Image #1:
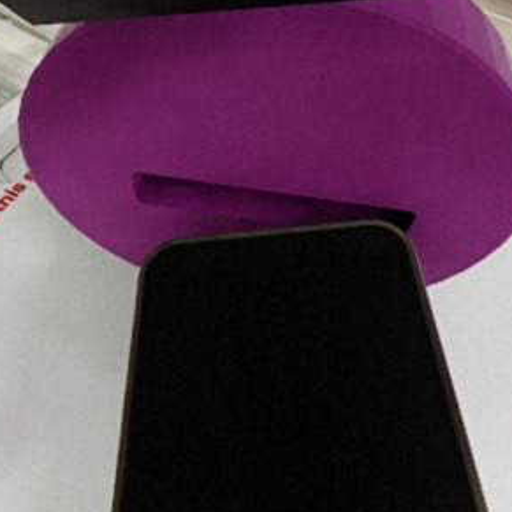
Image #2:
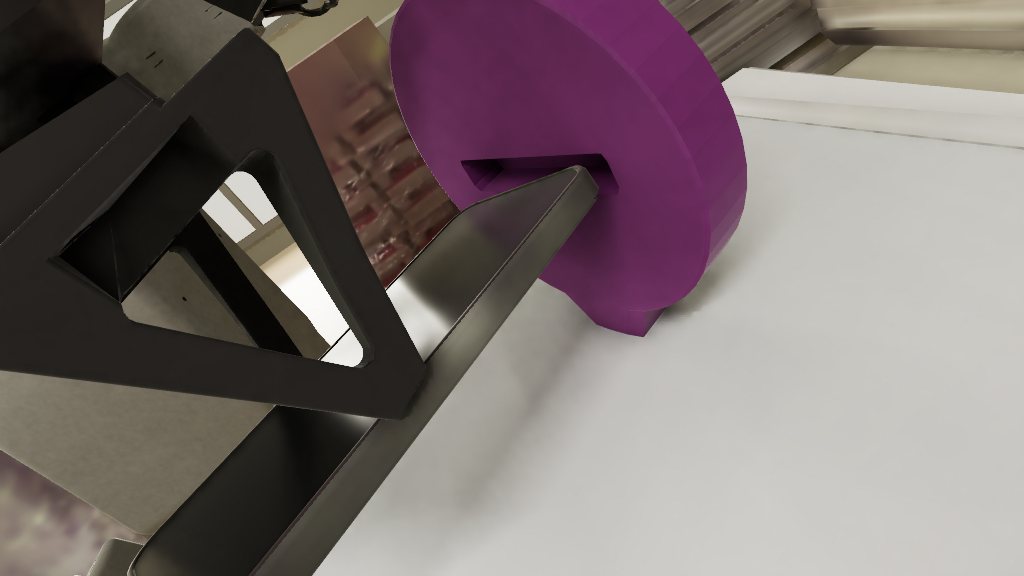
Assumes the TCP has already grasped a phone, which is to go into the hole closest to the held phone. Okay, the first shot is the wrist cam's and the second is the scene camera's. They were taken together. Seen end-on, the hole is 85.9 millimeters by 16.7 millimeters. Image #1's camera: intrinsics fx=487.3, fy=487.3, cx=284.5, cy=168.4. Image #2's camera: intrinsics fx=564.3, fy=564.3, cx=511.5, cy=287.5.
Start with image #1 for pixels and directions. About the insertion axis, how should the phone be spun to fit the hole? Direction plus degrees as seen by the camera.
CW 10°
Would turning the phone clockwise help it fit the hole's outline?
Yes.
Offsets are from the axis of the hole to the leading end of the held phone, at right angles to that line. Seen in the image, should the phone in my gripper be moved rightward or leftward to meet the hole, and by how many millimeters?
Leftward, 1 mm
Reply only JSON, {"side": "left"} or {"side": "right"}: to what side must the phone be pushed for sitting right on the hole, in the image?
{"side": "left"}
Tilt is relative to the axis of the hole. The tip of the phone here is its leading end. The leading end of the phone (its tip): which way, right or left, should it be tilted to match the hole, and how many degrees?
Right, 10°
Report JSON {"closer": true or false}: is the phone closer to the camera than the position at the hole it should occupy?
{"closer": false}
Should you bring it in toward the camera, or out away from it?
In toward the camera
